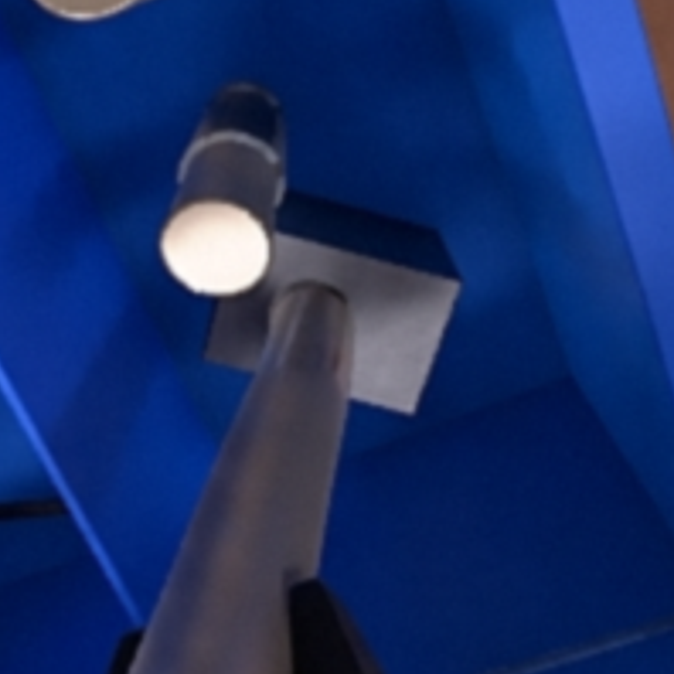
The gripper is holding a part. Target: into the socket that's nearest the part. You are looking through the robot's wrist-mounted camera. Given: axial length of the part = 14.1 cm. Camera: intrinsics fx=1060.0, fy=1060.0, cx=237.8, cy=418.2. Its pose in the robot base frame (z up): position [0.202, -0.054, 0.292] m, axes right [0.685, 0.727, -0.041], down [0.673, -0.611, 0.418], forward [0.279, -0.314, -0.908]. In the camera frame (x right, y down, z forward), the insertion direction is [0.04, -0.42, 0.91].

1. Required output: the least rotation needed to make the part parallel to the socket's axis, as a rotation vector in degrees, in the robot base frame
[-4, 5, 0]
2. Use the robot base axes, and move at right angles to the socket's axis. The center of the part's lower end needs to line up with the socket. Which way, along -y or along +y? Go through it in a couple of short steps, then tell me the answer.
Move right ≈ -0.9 mm, along [0.61, 0.79, 0.00]
Move farther from the camera ≈ 4.3 mm, along [0.79, -0.61, 0.00]
y: -0.9 × 0.79 + 4.3 × -0.61 = -3.3 mm
Answer: -y
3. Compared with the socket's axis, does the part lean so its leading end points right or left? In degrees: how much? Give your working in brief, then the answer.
Leading end at (314, 324)
50 mm back along its center line: (290, 412)
If it were straight, that would be at (321, 418)
The difference has a component of 31.0 px left
At about 5.56 px/mm, that's 31.0 / 5.56 = 5.6 mm
Its rear end leans asin(5.6 / 50) = 6° that way, so its leading end points right
Answer: Right, 6°
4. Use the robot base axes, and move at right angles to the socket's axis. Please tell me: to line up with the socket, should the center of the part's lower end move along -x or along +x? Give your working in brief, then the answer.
Move right ≈ -0.9 mm, along [0.61, 0.79, 0.00]
Move farther from the camera ≈ 4.3 mm, along [0.79, -0.61, 0.00]
x: -0.9 × 0.61 + 4.3 × 0.79 = 2.8 mm
Answer: +x
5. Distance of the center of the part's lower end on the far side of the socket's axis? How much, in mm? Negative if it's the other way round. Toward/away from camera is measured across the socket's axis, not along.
-4.3
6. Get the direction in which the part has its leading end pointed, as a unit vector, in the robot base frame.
[0.09, 0.07, -0.99]
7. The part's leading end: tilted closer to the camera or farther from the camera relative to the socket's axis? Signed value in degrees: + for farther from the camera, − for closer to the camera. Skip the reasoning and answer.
+2
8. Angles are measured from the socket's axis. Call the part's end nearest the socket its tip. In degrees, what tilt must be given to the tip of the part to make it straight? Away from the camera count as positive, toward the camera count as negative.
-2°
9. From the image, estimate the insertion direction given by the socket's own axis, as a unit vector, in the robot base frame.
[0.00, 0.00, -1.00]
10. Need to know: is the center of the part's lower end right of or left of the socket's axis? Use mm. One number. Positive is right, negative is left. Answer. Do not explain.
+0.9
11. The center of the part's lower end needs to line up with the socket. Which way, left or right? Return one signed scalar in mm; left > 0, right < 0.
+0.9
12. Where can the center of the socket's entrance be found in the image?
(310, 319)
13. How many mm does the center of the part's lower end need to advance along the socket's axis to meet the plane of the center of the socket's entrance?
15.8 mm
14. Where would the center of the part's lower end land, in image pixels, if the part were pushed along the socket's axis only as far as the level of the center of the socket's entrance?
(313, 302)
